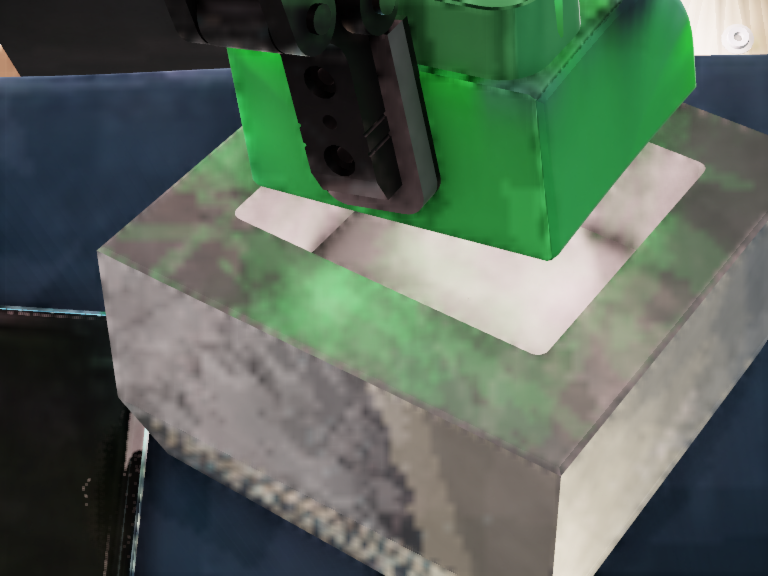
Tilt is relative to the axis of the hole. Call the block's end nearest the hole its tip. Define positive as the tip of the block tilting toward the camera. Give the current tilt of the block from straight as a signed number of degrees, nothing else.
5.0
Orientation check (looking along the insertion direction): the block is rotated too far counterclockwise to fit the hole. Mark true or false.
True
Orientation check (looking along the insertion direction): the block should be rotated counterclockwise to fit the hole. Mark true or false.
False
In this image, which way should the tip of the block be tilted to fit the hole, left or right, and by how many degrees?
Left, 6.9 degrees
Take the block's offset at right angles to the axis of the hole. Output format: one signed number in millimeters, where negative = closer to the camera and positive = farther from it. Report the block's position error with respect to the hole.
7.7
